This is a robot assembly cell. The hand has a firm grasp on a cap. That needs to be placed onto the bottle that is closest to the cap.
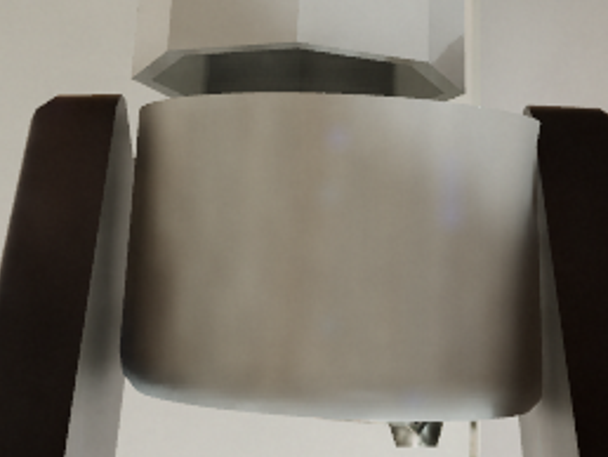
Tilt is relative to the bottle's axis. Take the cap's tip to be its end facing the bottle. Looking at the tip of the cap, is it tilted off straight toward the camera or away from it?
Toward

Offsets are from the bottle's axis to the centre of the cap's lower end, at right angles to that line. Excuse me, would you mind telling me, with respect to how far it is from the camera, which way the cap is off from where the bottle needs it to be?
Too far from the camera

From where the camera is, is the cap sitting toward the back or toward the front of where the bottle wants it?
back

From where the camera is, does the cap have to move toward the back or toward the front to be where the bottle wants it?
front

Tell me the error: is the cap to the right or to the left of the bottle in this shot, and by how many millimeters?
To the right, 3 millimeters

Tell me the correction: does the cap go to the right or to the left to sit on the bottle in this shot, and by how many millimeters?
To the left, 3 millimeters

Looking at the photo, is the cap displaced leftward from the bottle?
No
